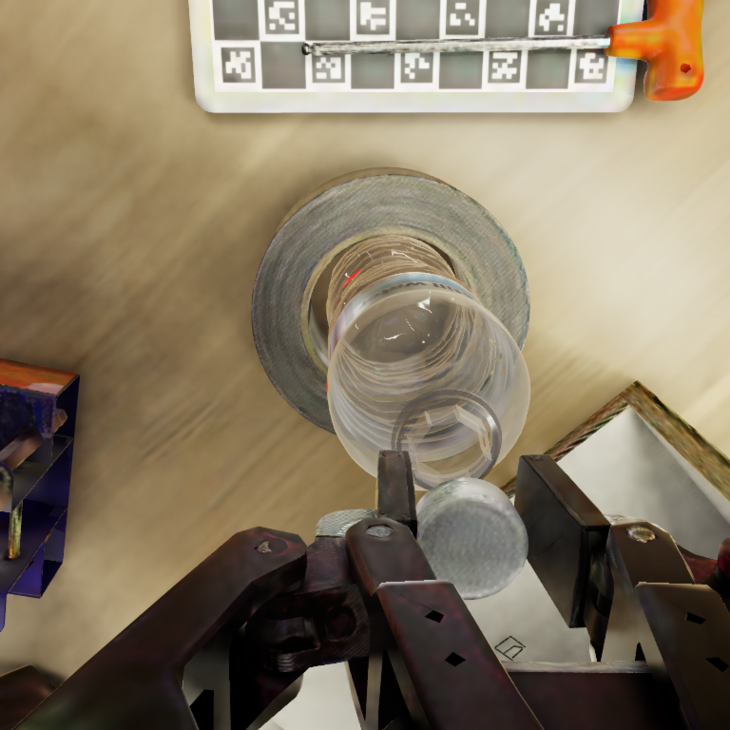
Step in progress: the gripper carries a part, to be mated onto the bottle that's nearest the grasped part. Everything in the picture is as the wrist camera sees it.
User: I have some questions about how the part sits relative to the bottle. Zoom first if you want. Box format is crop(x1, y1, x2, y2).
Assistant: crop(320, 400, 580, 660)
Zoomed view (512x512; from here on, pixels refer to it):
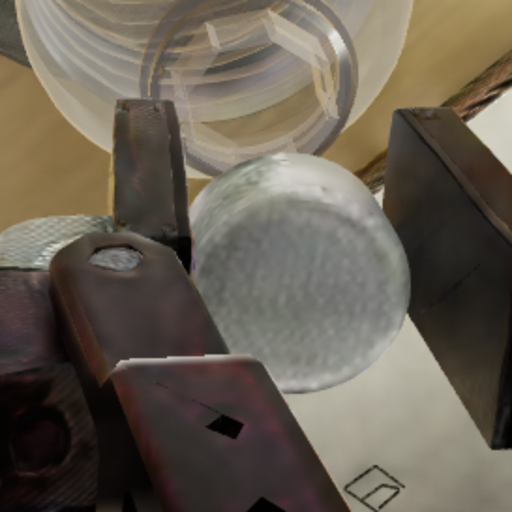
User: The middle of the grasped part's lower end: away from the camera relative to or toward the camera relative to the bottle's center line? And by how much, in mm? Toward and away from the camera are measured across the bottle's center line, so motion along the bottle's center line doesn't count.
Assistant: away, 10.3 mm
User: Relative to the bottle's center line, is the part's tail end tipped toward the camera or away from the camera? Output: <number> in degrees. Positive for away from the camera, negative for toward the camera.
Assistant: -1
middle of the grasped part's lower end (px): (282, 253)
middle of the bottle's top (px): (256, 107)
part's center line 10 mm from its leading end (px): (299, 298)
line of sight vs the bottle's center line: 27 degrees
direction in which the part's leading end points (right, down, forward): [-0.06, -0.29, 0.96]
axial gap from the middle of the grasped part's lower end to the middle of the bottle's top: 17.5 mm
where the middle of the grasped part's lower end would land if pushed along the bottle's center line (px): (260, 180)
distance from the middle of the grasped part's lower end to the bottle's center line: 10.6 mm
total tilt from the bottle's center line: 2 degrees
